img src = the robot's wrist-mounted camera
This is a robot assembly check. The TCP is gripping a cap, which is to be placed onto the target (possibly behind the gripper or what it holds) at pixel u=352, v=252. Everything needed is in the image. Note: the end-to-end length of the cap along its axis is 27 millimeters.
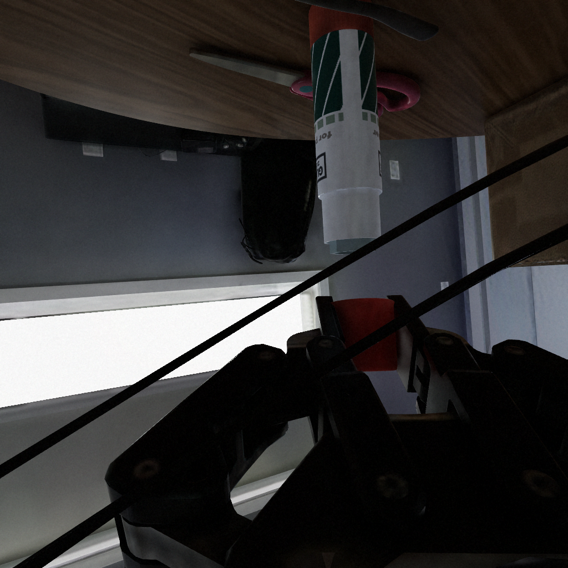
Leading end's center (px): [360, 303]
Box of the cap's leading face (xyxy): [327, 297, 394, 307]
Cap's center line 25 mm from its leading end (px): [364, 366]
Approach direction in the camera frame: [-0.05, -1.00, 0.01]
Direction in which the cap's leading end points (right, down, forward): [-0.02, -0.98, 0.20]
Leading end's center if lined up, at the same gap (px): [355, 302]
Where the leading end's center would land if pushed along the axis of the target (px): [357, 250]
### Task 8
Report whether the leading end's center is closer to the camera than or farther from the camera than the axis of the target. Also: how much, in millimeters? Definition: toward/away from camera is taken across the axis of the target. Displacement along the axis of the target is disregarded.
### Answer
Unclear from this view: somewhere between 17.0 mm closer and 7.0 mm farther. I'd look again from closer, or from another side.
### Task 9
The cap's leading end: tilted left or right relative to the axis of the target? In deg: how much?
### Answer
0°
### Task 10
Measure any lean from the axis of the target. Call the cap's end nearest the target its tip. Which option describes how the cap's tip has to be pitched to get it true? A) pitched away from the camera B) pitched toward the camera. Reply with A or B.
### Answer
B
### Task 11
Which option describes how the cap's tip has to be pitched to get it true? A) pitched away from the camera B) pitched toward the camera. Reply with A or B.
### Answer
B
